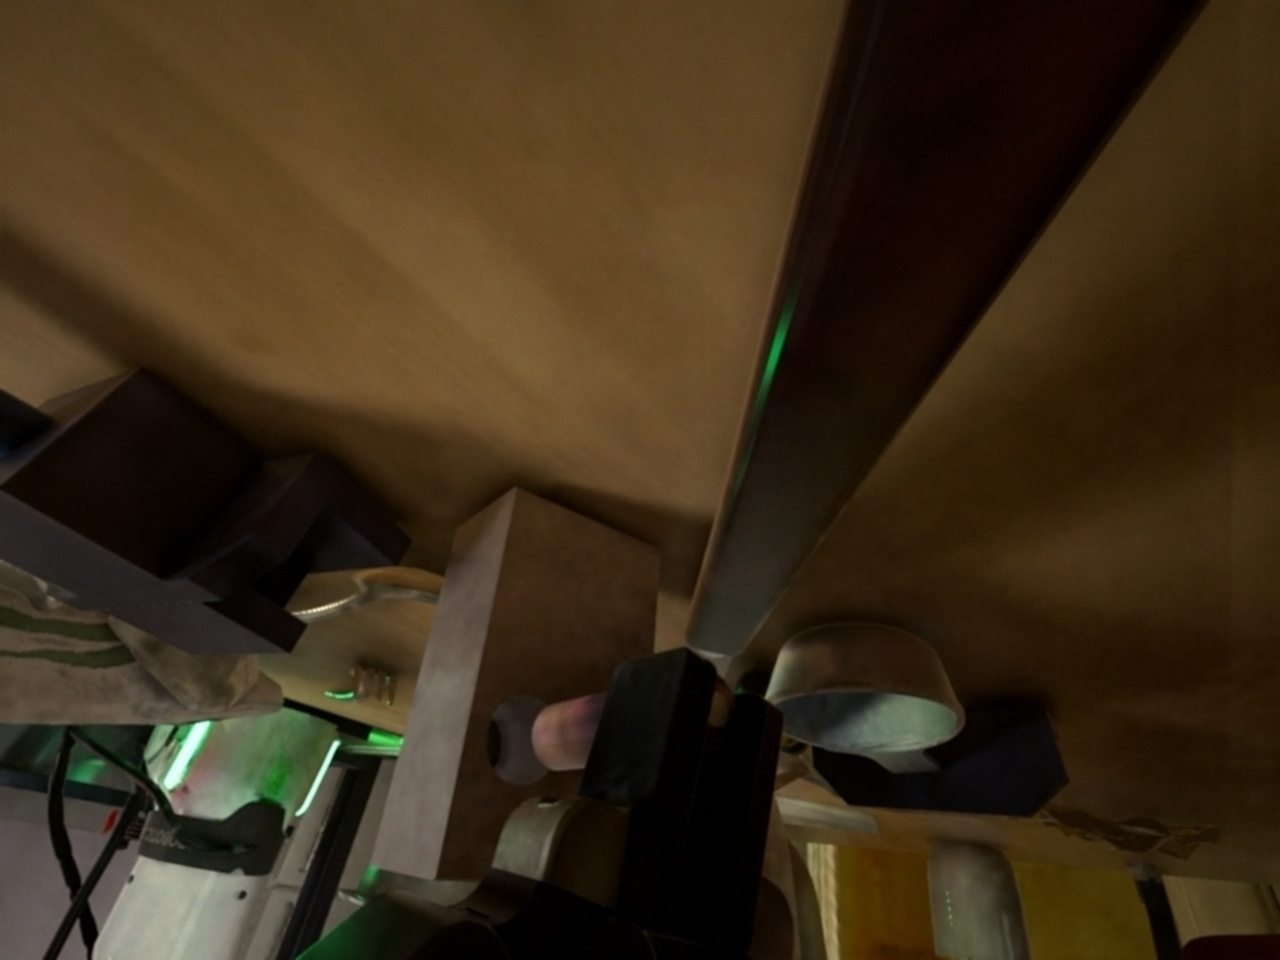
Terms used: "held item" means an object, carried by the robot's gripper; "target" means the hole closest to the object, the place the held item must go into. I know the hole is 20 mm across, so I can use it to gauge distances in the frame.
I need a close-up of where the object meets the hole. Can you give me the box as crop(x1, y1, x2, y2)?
crop(430, 650, 620, 840)
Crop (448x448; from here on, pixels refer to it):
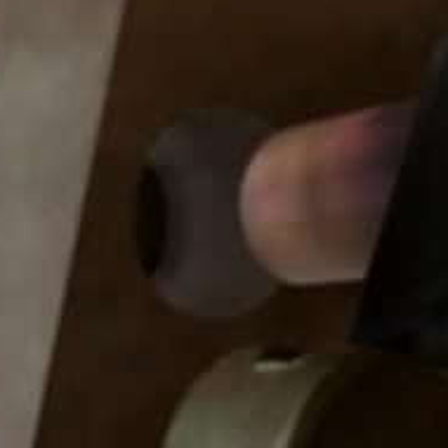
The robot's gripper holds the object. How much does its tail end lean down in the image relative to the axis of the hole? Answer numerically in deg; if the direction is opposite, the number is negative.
-1.2
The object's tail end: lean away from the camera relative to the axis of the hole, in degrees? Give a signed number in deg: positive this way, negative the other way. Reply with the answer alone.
0.1
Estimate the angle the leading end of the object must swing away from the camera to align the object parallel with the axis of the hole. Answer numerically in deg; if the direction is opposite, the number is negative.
0.1
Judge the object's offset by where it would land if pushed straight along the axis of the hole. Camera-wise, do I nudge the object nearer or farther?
nearer
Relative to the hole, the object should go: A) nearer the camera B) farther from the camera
A
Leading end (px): (300, 203)
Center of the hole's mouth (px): (222, 209)
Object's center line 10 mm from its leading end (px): (359, 193)
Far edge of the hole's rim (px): (305, 198)
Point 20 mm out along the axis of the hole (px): (332, 194)
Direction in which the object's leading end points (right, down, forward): [-0.64, 0.38, 0.67]
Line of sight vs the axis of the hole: 30.0°
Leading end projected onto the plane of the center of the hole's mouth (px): (241, 211)
